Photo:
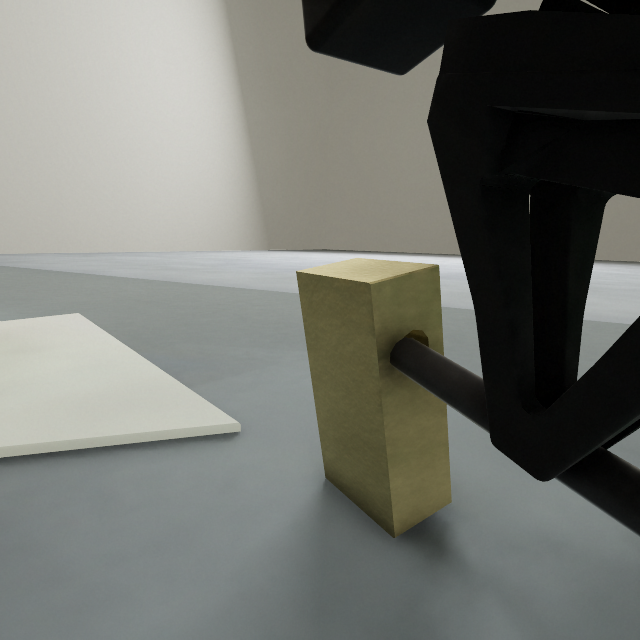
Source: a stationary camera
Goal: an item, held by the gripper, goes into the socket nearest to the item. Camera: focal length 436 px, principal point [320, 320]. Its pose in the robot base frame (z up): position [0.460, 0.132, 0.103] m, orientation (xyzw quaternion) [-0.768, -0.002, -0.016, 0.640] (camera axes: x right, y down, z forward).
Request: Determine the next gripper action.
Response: Swing the item's rear end 10.5 deg toward the top of the picture and 4.8 deg nearer to the camera, pivoting on its leading end. Shift the item 2 mm toward the top of the picture and 6 mm further from the camera. Then guide it straight in.
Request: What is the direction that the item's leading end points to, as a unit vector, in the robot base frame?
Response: [-0.51, 0.84, 0.20]
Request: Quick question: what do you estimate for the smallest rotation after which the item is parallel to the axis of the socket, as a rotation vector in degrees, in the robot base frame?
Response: [-10, -6, -1]
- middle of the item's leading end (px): [403, 353]
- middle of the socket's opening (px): [414, 348]
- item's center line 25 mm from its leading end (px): [464, 391]
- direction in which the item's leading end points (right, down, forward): [-0.52, -0.36, 0.78]
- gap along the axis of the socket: 1 mm
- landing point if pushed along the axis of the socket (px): [400, 351]
